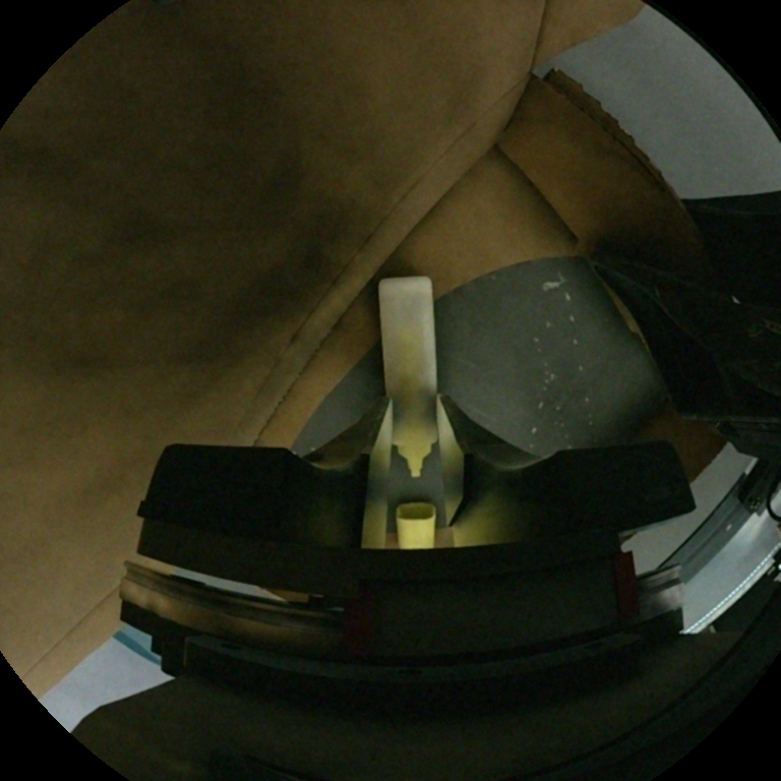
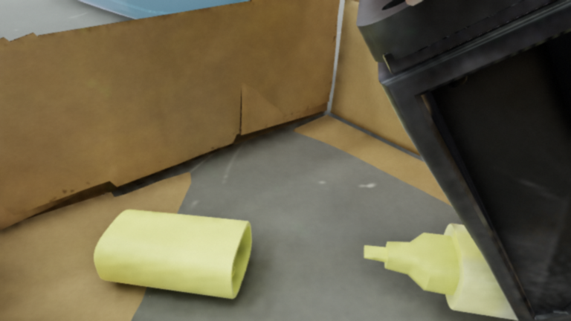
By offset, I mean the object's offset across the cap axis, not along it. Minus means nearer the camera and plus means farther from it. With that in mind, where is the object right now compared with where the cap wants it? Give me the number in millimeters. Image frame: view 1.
-9.0 mm
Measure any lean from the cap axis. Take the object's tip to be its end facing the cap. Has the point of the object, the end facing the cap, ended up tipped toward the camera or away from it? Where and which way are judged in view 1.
Toward the camera
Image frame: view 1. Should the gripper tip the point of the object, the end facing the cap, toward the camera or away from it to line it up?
Away from it
